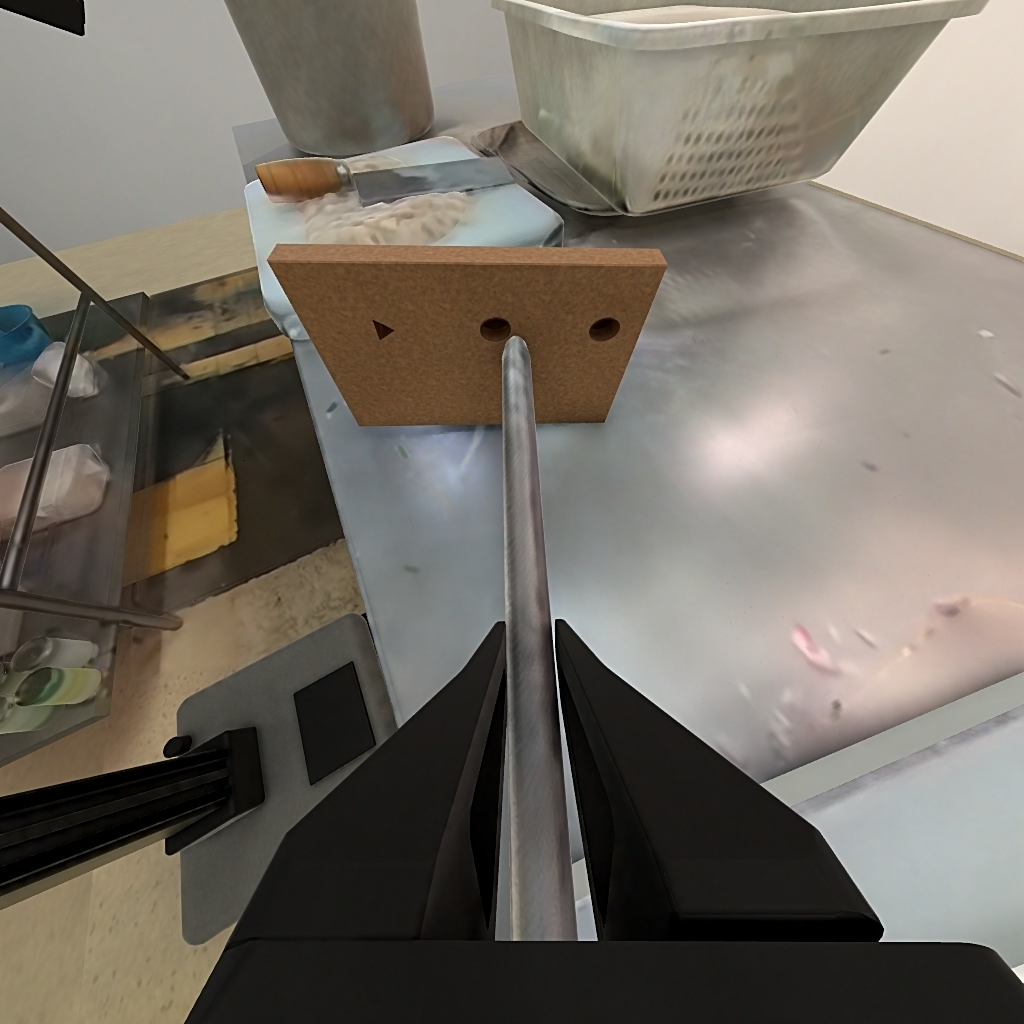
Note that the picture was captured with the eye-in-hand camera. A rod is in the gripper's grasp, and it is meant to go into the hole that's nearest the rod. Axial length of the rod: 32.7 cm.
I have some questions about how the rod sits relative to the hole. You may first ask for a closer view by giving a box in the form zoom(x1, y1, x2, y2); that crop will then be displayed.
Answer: zoom(420, 230, 600, 410)
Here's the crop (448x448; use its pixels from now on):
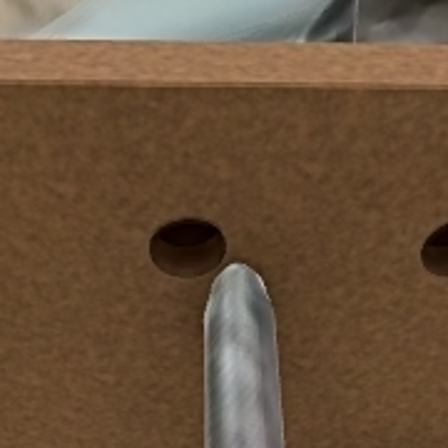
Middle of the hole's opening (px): (187, 249)
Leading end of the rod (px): (237, 272)
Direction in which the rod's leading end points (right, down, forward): [-0.03, -0.91, 0.40]
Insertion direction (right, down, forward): [-0.05, -0.88, 0.47]
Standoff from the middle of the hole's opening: 17.2 mm
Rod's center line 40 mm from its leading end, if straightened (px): (248, 403)
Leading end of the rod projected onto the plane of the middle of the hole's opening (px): (232, 224)
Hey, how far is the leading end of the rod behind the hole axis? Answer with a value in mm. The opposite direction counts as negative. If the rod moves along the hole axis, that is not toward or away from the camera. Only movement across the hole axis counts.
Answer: -4.9
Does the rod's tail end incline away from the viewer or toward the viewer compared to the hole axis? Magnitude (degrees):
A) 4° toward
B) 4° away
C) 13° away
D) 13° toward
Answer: B
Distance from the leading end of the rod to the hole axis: 11.7 mm
